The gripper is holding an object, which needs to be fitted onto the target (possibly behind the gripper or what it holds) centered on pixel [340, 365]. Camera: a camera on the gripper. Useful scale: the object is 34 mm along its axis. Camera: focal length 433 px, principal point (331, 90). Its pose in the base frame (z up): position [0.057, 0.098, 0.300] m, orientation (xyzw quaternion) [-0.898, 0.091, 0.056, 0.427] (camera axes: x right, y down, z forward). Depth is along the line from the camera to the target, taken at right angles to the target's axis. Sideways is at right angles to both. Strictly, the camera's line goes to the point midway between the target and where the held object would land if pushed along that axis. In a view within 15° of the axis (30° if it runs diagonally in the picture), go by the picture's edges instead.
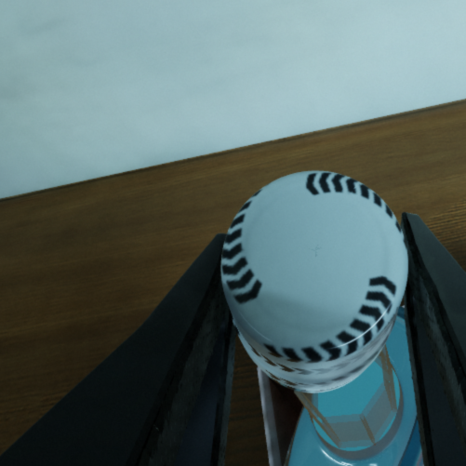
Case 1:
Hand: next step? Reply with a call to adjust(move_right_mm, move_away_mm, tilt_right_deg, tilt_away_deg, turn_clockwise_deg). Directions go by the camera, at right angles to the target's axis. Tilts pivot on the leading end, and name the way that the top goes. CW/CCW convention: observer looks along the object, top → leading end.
adjust(-0.4, -2.1, -6, 14, 0)

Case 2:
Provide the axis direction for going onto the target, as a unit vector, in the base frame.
[0.00, 0.00, -1.00]

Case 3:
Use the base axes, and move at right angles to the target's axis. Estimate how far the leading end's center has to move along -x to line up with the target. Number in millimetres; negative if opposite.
-0.3

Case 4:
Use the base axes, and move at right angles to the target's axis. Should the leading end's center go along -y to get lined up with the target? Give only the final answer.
Yes

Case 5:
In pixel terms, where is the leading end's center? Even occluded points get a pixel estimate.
(314, 305)

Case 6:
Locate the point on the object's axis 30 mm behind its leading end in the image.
(315, 257)

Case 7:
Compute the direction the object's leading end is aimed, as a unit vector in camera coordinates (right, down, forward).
[-0.03, 0.65, 0.76]

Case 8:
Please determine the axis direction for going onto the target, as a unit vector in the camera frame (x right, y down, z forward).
[0.18, 0.76, 0.63]

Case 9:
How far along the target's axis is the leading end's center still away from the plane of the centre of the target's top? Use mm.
30.7 mm

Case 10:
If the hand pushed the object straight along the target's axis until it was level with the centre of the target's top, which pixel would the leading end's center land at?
(338, 356)

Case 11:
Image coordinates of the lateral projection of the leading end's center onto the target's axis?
(316, 314)

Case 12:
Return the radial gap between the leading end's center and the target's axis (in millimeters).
2.2 mm
